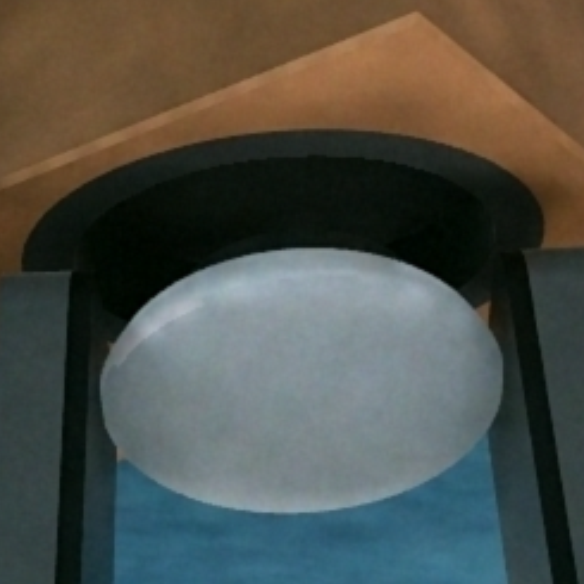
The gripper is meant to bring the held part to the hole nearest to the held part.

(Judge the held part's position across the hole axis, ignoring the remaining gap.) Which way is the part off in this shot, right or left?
It's off to the right.
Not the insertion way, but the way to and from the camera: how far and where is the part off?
1.6 mm too close to the camera
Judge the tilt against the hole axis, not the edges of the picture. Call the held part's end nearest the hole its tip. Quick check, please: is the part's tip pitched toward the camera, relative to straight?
No
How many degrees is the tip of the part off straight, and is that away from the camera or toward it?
13°, away from the camera
